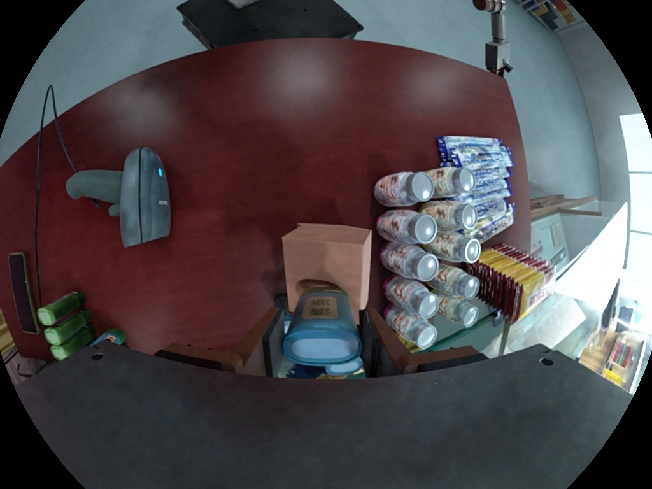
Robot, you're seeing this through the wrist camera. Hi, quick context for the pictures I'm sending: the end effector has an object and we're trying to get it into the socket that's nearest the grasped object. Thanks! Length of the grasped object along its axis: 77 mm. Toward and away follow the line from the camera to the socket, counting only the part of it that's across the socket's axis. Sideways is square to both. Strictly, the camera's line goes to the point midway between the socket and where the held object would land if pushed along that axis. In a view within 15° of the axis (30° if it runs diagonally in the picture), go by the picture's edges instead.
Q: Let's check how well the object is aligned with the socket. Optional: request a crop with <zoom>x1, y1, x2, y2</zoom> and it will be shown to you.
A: <zoom>230, 260, 390, 420</zoom>
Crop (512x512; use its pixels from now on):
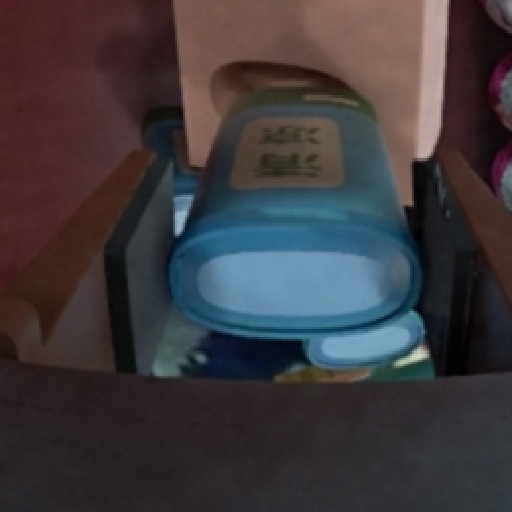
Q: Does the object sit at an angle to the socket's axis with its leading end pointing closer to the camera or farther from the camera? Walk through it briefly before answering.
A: Leading end at (300, 126)
50 mm back along its center line: (297, 211)
If it were straight, that would be at (217, 253)
The difference has a component of 63.9 px closer to the camera
At about 3.53 px/mm, that's 63.9 / 3.53 = 18.1 mm
Its tail end leans asin(18.1 / 50) = 21° that way, so its leading end points farther from the camera
=> Farther
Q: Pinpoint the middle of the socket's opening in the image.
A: (284, 104)
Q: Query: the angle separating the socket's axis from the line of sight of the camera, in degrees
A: 37
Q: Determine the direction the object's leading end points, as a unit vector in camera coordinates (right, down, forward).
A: [0.00, -0.10, 1.00]
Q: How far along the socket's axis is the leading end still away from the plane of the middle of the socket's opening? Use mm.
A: 7.5 mm
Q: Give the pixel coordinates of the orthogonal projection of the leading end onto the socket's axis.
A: (273, 119)
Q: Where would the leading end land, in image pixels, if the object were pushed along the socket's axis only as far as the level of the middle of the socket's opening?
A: (309, 111)
